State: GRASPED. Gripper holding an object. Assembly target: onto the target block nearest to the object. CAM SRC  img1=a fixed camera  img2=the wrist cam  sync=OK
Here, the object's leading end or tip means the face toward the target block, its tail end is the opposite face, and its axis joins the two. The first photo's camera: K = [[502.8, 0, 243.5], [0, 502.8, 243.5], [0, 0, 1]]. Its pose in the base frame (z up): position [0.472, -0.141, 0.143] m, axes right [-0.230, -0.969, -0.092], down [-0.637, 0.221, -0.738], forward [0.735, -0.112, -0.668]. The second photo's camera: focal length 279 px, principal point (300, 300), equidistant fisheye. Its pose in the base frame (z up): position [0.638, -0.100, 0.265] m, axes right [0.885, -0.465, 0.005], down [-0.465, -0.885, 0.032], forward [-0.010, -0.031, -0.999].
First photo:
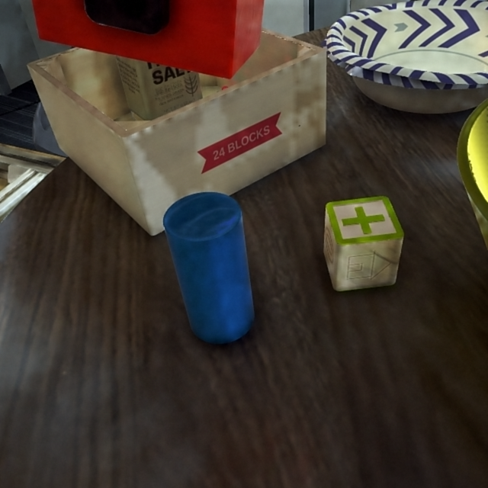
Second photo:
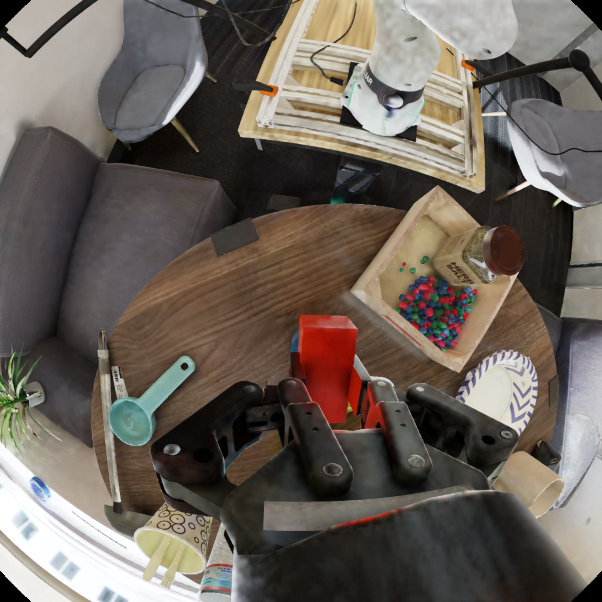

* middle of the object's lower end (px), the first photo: (152, 43)
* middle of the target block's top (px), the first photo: (201, 214)
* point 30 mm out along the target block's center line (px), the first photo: (188, 145)
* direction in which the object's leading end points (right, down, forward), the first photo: [-0.09, 0.75, 0.65]
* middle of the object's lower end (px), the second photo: (319, 359)
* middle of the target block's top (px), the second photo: (307, 352)
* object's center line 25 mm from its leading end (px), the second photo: (325, 376)
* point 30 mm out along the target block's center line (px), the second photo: (308, 360)
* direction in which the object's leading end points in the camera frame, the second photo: [-0.07, -0.20, 0.98]
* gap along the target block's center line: 61 mm
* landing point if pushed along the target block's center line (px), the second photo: (314, 342)
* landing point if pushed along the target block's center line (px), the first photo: (186, 202)

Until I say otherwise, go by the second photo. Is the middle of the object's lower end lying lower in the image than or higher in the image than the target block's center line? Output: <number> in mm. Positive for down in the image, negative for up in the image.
-8

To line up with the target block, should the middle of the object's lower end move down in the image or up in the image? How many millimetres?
down, 8 mm

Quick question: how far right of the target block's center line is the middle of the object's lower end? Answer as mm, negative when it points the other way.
7

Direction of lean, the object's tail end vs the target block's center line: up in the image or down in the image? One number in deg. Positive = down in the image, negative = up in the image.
9

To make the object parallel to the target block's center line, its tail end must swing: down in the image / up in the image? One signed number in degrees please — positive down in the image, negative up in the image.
-9

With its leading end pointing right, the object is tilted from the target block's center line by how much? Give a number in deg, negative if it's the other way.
-4

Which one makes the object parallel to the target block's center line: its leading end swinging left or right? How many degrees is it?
right, 4°

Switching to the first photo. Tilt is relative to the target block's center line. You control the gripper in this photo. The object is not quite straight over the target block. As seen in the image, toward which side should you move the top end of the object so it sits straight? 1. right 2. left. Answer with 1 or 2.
2

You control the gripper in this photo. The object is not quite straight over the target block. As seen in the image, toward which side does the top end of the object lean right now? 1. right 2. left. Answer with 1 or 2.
1
